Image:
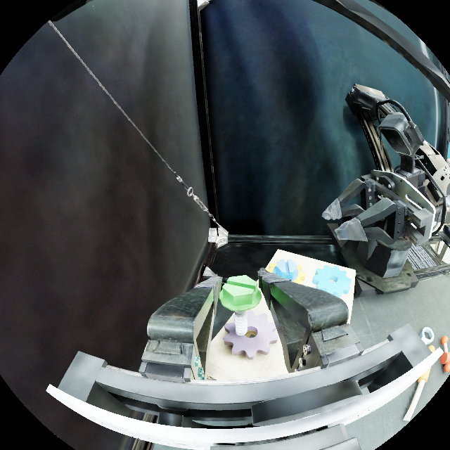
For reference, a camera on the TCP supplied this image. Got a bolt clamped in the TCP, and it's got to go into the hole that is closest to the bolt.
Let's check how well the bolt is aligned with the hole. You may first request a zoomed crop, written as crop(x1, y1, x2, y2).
crop(180, 270, 280, 370)
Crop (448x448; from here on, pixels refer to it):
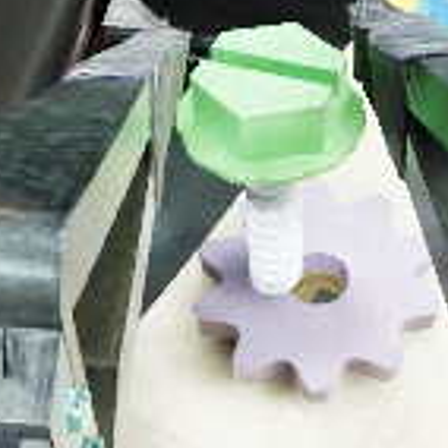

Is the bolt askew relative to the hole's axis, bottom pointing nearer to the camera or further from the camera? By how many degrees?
Nearer, 9°

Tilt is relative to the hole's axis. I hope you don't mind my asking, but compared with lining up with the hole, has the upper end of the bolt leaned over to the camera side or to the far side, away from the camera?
Far side

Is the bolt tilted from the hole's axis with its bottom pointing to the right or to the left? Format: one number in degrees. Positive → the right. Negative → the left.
0
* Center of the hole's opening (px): (317, 277)
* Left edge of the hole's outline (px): (286, 278)
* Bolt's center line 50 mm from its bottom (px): (271, 109)
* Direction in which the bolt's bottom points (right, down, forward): [0.07, 0.94, 0.34]
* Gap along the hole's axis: 1 mm
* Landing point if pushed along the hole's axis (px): (275, 279)
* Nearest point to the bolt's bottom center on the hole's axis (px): (318, 274)
